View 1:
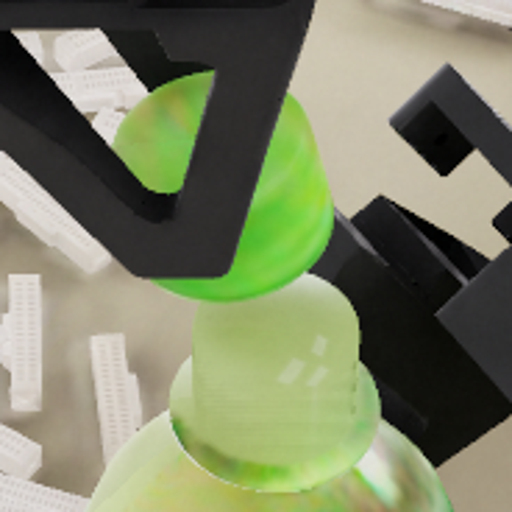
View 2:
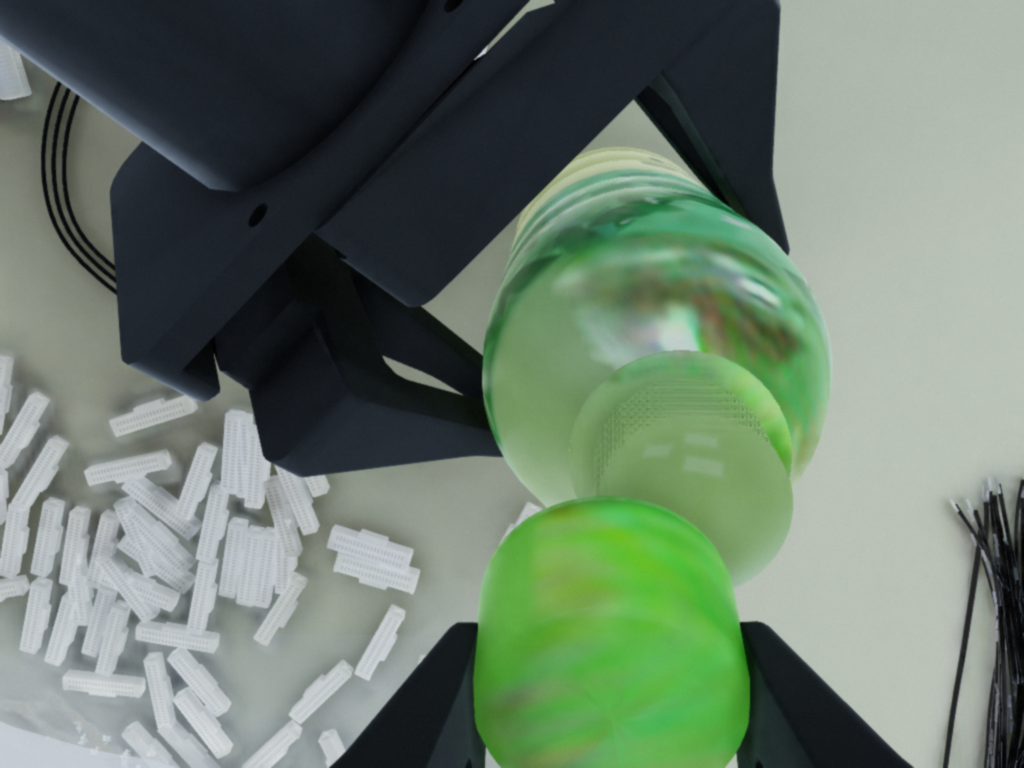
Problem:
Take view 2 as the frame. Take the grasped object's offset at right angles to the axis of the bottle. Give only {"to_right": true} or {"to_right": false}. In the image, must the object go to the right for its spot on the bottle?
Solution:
{"to_right": true}

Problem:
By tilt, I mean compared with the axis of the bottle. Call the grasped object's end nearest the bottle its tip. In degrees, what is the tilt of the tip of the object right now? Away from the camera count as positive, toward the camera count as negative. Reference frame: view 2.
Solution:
-11°

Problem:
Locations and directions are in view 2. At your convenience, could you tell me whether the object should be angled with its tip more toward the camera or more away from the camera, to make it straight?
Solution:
Away

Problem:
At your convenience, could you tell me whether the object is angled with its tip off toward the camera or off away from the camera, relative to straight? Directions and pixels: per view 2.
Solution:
Toward

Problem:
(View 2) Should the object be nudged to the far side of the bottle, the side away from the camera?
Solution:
No

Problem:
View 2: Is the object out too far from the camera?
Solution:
Yes

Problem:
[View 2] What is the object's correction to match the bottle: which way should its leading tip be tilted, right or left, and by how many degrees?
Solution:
Left, 2 degrees

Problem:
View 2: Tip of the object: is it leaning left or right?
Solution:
Right.

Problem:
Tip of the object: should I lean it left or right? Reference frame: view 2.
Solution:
Left.
